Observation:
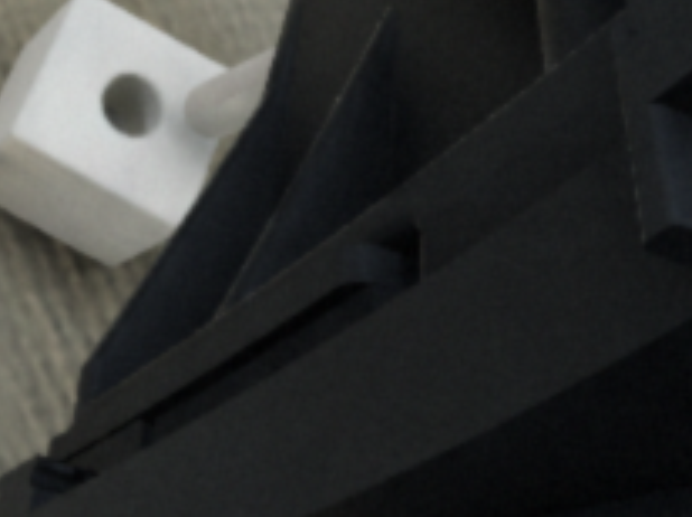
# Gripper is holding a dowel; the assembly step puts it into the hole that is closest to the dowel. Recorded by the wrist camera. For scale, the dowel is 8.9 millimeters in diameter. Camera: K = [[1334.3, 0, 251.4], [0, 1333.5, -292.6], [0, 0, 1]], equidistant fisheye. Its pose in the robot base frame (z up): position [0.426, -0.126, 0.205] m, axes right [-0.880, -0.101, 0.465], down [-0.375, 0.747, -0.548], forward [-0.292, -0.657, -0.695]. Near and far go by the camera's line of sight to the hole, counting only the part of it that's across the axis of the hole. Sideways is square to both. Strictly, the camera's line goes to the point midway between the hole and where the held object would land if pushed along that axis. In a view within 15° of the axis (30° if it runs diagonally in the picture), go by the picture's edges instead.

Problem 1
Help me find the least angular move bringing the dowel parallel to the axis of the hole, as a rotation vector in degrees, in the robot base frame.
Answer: [6, 2, 0]

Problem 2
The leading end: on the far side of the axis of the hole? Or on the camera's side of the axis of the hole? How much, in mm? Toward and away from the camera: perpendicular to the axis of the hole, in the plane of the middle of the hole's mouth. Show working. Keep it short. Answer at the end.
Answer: Leading end at (208, 111), hole at (134, 104)
Gap along the axis ≈ 2.9 mm
Pushed straight in, it lands at (200, 117)
Its miss has a component of 45.0 px away from the camera
Scale that way ≈ 5.57 px/mm
Offset = 45.0 / 5.57 = 8.1 mm
=> Far side, 8.1 mm

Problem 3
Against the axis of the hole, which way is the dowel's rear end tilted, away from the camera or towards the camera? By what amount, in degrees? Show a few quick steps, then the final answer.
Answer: If it were straight, the dowel would be seen about 33° from end-on
It's seen about 30° from end-on
Its rear end leans 33 - 30 = 3° towards the camera, so its leading end points away from the camera
=> Towards, 3 deg

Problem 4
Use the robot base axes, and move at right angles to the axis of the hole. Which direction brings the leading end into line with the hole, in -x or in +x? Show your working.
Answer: Move down in the image ≈ -7.6 mm, along [-0.76, 0.64, 0.00]
Move away from the camera ≈ -8.1 mm, along [-0.64, -0.76, 0.00]
x: -7.6 × -0.76 + -8.1 × -0.64 = 11.0 mm
=> +x

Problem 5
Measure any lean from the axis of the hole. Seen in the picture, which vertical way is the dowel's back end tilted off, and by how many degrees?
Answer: Down, 6°

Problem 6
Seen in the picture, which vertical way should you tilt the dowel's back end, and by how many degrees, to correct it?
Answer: Up, 6°

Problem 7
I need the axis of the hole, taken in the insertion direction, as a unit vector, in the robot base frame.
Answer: [0.00, 0.00, -1.00]
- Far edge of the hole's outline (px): (157, 87)
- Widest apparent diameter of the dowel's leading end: 58 px
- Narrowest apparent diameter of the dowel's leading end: 50 px
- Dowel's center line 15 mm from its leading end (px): (257, 89)
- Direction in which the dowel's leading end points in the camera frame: [-0.48, 0.45, 0.75]
